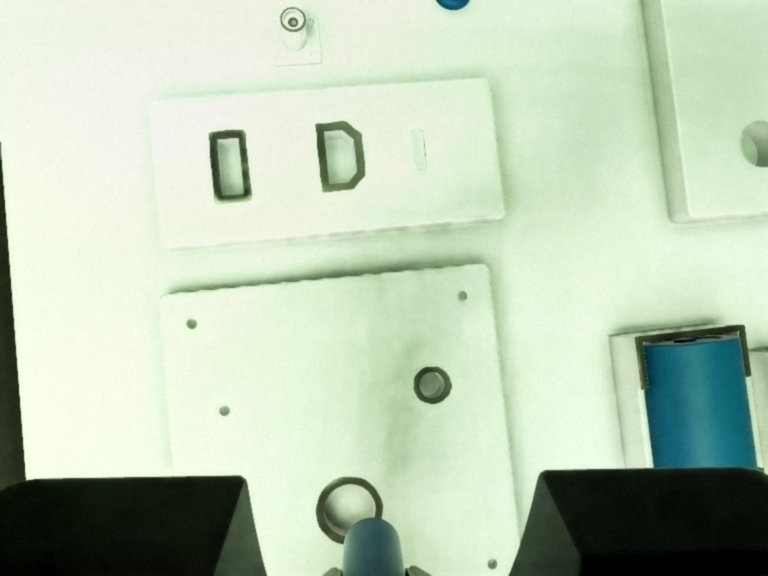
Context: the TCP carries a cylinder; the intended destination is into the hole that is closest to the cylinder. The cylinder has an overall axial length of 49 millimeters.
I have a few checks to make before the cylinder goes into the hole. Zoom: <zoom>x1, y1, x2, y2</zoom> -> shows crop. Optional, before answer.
<zoom>300, 436, 440, 576</zoom>
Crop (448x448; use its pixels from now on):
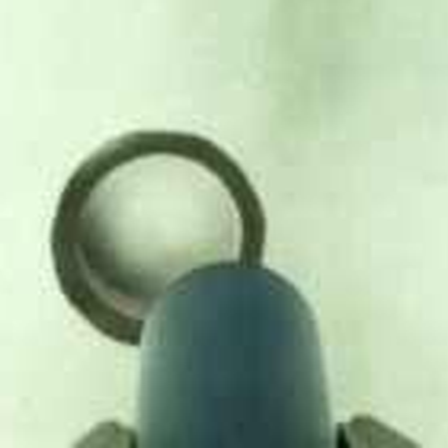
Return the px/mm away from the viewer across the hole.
9.9
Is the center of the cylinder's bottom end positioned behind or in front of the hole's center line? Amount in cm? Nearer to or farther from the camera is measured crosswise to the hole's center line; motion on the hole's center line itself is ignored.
0.25 cm behind
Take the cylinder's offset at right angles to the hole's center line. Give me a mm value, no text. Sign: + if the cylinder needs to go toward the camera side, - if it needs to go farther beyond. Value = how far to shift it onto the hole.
2.5
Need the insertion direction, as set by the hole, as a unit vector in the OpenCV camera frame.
[-0.10, 0.06, 0.99]
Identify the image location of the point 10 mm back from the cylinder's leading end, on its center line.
(232, 395)
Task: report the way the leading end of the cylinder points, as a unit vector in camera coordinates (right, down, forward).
[-0.03, 0.04, 1.00]
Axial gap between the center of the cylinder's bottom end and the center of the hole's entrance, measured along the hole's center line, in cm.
2.90 cm
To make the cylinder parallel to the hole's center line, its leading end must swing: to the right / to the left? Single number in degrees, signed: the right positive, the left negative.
-4
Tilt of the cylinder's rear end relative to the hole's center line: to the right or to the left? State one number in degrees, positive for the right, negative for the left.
-4
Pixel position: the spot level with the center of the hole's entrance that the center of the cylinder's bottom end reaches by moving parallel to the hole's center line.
(207, 252)
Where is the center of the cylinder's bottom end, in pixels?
(230, 350)
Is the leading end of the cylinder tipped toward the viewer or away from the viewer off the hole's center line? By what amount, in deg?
0°
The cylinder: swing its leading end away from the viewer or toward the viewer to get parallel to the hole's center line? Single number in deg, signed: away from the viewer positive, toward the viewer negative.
0
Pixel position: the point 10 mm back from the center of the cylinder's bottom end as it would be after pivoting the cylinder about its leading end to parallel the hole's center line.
(240, 392)
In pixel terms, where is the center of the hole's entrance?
(159, 239)
